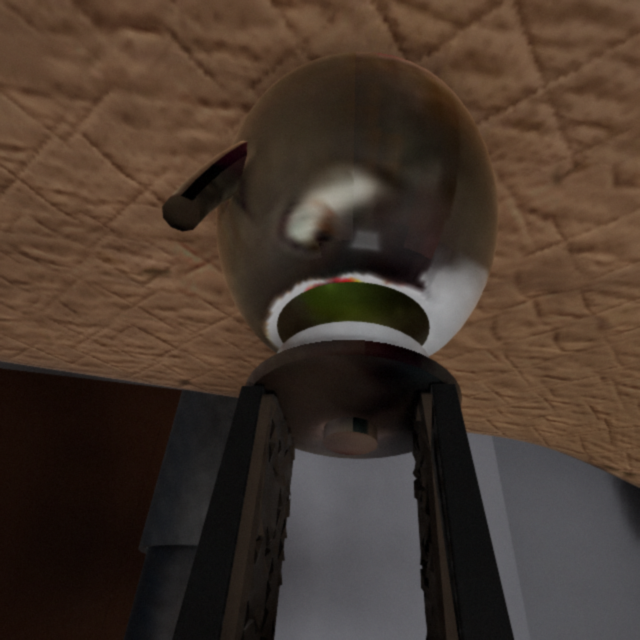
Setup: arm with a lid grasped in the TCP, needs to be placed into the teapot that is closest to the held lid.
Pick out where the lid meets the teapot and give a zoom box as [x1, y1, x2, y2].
[190, 130, 570, 510]
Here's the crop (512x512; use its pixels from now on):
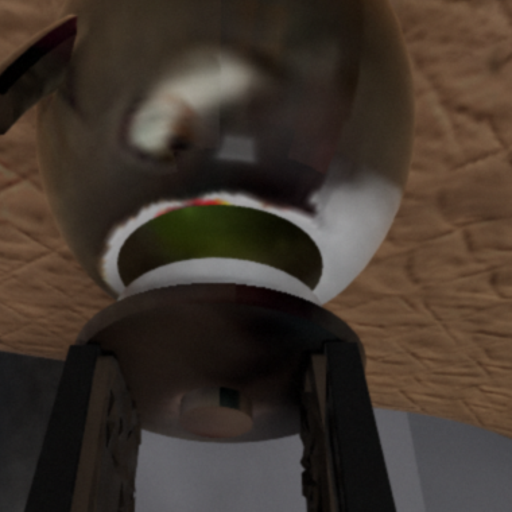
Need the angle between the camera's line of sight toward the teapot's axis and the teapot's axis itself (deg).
55°
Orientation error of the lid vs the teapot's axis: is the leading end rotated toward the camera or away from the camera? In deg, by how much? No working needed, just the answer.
Away, 4°
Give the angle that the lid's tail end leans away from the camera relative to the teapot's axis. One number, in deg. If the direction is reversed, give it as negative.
-4
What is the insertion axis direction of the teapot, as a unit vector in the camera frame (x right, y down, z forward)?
[0.06, -0.80, 0.60]
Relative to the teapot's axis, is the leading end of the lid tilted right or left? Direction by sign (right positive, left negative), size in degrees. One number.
0
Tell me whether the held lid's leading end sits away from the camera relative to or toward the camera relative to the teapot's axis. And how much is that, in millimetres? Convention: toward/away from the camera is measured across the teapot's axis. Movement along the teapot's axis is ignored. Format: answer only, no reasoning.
Toward, 7 mm
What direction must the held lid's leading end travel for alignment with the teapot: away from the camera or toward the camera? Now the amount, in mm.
Away, 7 mm
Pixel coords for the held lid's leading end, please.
(218, 325)
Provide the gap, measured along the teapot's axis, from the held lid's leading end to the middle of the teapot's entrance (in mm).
16 mm
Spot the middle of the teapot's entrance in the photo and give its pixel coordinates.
(218, 272)
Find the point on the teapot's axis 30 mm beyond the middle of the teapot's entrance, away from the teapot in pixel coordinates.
(216, 422)
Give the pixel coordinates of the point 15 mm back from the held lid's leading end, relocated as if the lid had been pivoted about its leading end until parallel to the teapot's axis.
(216, 410)
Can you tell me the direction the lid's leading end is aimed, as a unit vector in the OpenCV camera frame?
[0.07, -0.76, 0.65]
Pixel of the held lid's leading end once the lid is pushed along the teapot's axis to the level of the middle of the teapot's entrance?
(219, 251)
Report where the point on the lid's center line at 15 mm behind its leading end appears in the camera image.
(216, 407)
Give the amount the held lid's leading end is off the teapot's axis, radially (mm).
7 mm
